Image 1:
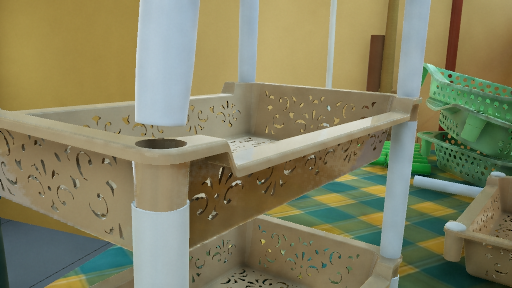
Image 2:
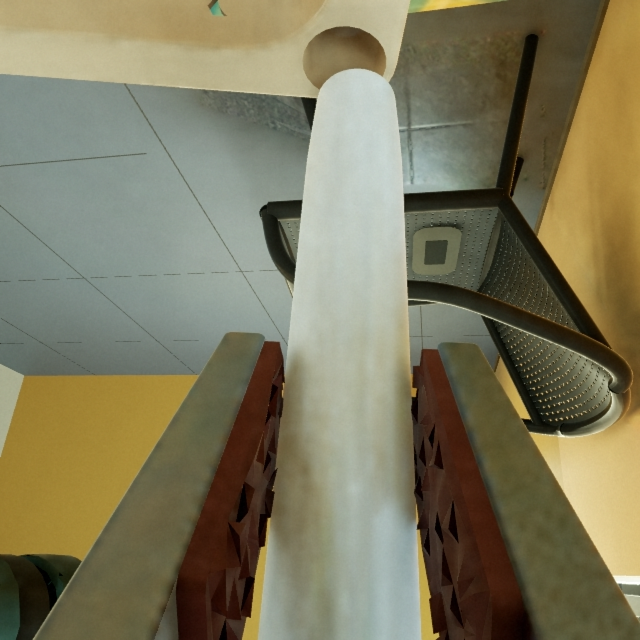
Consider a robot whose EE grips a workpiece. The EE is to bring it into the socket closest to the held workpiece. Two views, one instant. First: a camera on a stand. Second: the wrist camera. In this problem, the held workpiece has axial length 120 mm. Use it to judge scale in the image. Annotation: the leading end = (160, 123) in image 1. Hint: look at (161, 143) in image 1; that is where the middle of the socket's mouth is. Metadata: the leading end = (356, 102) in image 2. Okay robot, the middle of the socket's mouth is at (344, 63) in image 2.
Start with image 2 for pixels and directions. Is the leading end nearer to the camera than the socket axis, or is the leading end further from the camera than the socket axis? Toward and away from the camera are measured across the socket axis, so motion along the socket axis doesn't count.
further

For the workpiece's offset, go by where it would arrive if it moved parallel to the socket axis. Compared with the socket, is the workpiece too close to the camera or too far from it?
Too far

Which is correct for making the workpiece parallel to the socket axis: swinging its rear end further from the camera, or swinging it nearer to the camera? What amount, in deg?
further, 7.1 degrees

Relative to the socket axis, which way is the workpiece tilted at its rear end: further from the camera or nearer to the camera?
nearer
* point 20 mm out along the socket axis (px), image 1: (160, 79)
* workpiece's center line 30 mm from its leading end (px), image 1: (168, 22)
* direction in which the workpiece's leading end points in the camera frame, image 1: [-0.10, 0.99, 0.10]
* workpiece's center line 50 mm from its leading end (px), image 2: (349, 321)
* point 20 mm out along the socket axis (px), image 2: (339, 143)
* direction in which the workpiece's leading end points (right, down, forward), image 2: [0.05, -0.85, 0.52]
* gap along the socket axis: 7.0 mm
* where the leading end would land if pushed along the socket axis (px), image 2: (357, 76)
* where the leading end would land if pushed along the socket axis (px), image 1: (160, 146)

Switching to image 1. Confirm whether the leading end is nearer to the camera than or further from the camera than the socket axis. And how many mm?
nearer, 4.1 mm
